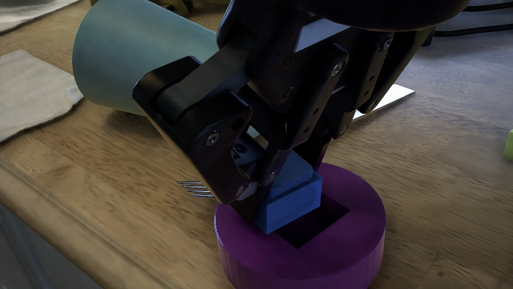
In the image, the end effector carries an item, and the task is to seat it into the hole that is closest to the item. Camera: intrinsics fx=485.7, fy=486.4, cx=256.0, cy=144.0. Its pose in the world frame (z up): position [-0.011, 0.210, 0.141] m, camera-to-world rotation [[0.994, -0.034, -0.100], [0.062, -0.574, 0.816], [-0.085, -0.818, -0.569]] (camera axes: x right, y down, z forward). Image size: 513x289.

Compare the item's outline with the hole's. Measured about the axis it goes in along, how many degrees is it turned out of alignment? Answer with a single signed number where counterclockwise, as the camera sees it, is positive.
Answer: -6 degrees
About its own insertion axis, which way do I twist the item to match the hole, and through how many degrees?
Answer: Counterclockwise, through 6 degrees.
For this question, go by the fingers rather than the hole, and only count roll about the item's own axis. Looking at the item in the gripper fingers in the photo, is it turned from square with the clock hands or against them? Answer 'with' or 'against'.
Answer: with
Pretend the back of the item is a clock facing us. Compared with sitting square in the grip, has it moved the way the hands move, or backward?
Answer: It has moved the way the hands move, 9°.
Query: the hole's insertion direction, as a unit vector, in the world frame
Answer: [0.00, 0.00, -1.00]
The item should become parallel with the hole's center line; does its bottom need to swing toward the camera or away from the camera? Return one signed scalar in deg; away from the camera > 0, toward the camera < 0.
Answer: -4
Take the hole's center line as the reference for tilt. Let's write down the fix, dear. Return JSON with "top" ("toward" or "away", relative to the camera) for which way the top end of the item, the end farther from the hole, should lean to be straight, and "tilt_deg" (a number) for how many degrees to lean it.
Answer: {"top": "away", "tilt_deg": 4}
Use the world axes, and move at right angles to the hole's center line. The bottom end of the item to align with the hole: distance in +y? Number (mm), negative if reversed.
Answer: -3.0
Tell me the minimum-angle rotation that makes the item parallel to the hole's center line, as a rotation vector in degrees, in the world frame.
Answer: [-4, -4, 0]
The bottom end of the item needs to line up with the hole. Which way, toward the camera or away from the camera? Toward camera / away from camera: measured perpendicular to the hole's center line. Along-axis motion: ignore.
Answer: toward
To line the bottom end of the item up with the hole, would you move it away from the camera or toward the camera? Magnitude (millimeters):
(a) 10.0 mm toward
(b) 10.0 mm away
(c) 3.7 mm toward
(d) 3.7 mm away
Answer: c
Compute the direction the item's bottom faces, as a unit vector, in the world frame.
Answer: [-0.07, 0.06, -1.00]
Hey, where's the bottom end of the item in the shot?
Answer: (274, 200)
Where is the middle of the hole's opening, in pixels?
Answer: (298, 210)
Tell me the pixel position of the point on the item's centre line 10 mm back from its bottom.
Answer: (274, 185)
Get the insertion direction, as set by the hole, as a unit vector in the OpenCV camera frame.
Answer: [0.09, 0.82, 0.57]
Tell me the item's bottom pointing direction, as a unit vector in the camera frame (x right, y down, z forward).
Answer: [0.02, 0.78, 0.63]
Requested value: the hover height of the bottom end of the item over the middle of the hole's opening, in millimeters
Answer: 4.4 mm
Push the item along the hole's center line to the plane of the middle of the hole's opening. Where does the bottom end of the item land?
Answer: (274, 207)
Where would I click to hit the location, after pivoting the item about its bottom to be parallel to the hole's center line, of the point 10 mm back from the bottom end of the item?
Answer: (273, 185)
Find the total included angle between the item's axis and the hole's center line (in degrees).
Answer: 6°
